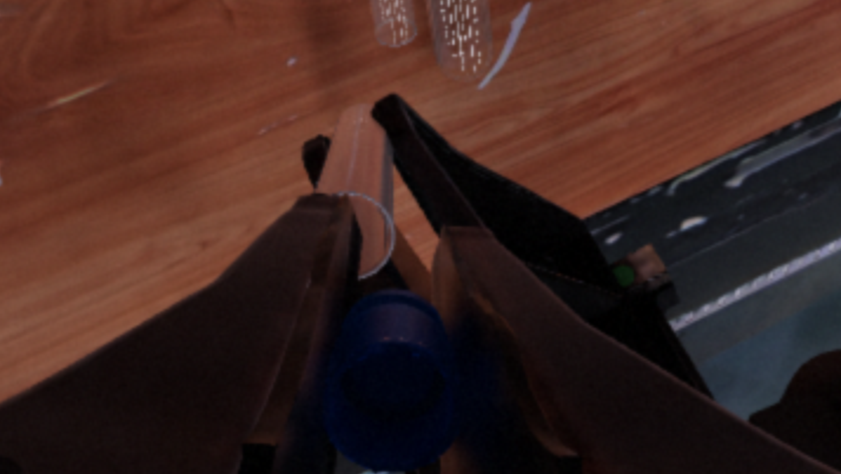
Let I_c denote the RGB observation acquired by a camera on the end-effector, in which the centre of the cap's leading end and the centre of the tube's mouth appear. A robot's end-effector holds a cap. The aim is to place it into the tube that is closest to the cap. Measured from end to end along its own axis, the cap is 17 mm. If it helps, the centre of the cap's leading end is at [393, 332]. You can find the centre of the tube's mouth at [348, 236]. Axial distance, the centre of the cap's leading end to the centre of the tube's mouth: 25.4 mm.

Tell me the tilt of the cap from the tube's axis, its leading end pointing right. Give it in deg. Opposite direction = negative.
0
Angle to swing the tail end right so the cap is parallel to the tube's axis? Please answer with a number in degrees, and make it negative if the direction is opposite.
0
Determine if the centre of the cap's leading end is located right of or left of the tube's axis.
Right
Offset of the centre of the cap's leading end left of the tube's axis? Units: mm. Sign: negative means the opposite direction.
-6.1
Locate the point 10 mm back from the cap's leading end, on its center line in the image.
[393, 375]
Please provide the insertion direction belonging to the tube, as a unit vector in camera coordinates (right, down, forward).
[-0.02, -0.23, 0.97]
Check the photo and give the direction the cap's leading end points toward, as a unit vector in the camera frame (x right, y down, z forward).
[-0.02, -0.24, 0.97]
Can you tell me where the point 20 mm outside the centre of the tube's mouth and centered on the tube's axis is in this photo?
[339, 290]
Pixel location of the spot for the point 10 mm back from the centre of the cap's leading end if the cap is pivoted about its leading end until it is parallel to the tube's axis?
[393, 373]
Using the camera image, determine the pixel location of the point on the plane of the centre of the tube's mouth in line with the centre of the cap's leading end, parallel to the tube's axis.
[393, 256]
